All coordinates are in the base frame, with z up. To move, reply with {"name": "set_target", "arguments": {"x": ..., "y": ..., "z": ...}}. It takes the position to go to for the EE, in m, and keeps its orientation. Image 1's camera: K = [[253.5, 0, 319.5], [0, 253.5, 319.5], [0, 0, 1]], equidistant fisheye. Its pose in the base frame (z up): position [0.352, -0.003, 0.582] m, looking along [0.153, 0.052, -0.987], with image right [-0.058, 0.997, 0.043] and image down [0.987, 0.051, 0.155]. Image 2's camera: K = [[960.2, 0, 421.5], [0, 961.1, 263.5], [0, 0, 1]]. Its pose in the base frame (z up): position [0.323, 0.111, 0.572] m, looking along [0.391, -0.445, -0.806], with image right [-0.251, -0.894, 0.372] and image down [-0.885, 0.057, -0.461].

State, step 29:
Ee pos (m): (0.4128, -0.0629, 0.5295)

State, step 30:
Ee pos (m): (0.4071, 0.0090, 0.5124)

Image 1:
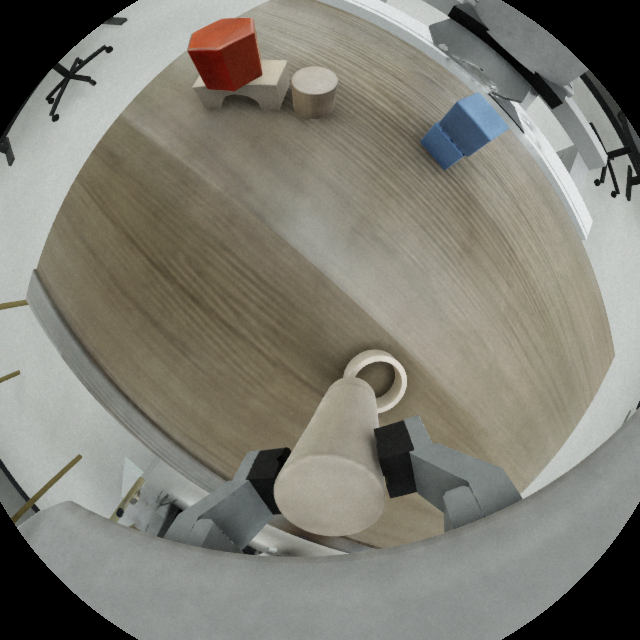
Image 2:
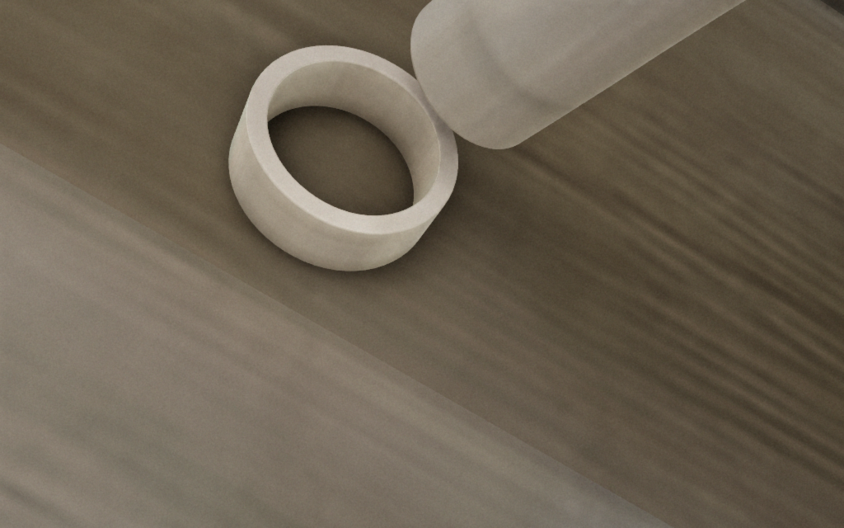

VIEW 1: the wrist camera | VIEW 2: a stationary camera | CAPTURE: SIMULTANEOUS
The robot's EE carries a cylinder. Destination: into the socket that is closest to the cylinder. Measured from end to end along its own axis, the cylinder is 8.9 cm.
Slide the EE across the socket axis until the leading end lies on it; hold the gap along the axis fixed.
{"name": "set_target", "arguments": {"x": 0.4030, "y": 0.0283, "z": 0.5124}}
